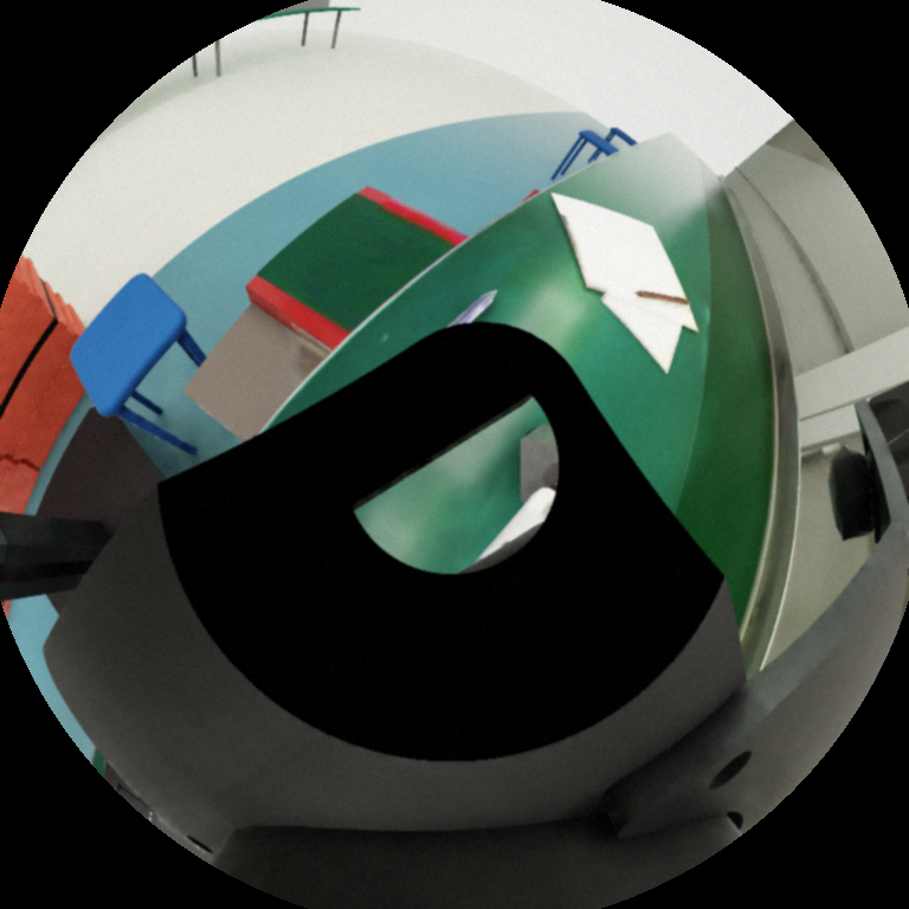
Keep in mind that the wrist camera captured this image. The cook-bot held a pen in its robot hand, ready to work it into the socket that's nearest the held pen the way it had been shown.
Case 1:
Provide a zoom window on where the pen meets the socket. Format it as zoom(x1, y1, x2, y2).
zoom(490, 430, 610, 550)
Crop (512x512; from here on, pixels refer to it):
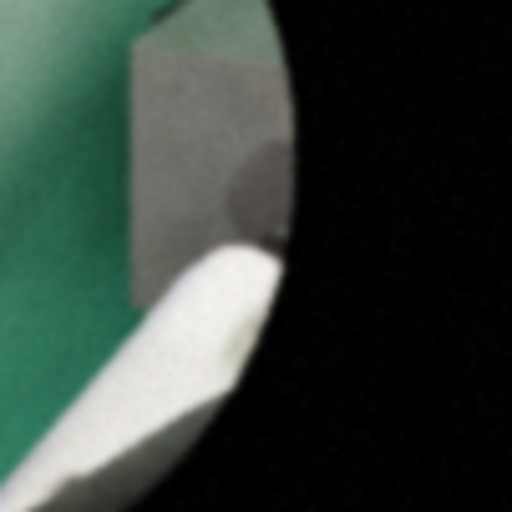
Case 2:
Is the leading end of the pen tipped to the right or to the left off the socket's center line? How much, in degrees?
0°
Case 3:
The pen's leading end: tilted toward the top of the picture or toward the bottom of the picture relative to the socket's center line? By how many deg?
0°
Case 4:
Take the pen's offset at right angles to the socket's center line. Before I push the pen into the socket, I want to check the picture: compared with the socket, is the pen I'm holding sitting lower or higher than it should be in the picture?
lower
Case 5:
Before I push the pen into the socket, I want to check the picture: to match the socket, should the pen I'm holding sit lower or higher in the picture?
higher
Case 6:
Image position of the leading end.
[286, 238]
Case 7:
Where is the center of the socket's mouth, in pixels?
[292, 205]
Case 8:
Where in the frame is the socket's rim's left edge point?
[226, 189]
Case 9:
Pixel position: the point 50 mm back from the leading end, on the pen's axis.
[156, 419]
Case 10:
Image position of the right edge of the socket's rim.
[359, 221]
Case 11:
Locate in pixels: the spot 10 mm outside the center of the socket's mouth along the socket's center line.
[272, 233]
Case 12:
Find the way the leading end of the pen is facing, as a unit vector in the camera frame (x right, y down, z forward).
[0.54, -0.33, 0.78]
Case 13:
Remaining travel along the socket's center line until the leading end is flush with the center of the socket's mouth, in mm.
1.4 mm
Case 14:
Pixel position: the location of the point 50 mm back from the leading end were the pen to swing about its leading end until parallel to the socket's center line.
[157, 417]
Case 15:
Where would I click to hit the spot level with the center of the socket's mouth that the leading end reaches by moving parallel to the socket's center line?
[289, 234]
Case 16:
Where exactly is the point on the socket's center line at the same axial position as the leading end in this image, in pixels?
[289, 209]
